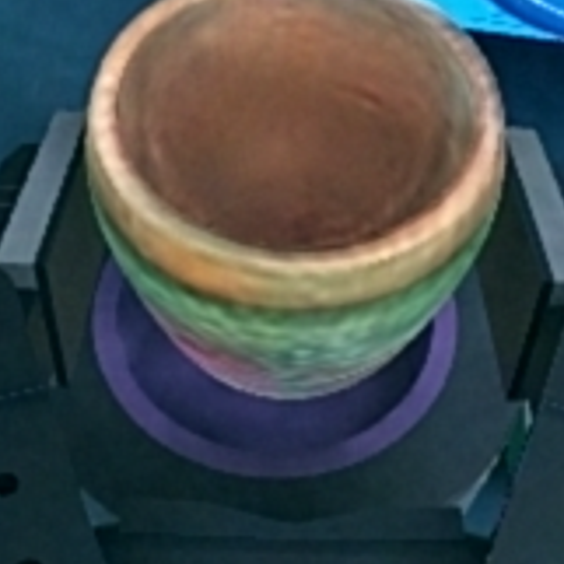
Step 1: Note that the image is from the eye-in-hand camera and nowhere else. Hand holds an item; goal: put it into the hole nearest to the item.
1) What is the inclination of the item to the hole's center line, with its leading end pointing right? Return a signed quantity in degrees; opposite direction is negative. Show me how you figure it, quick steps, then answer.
Leading end at [289, 287]
50 mm back along its center line: [297, 103]
If it were straight, that would be at [302, 83]
The difference has a component of 4.3 px left
At about 7.29 px/mm, that's 4.3 / 7.29 = 0.6 mm
Its back end leans asin(0.6 / 50) = 1° that way, so its leading end points right
Answer: 1
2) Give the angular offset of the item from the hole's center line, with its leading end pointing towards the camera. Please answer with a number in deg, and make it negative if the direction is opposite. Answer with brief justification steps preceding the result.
If it were straight, the item would be seen about 34° from end-on
It's seen about 30° from end-on
Its back end leans 34 - 30 = 4° closer to the camera, so its leading end points farther from the camera
Answer: -4
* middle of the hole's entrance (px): [275, 307]
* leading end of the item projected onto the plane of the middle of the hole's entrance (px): [288, 309]
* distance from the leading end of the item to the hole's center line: 2.4 mm
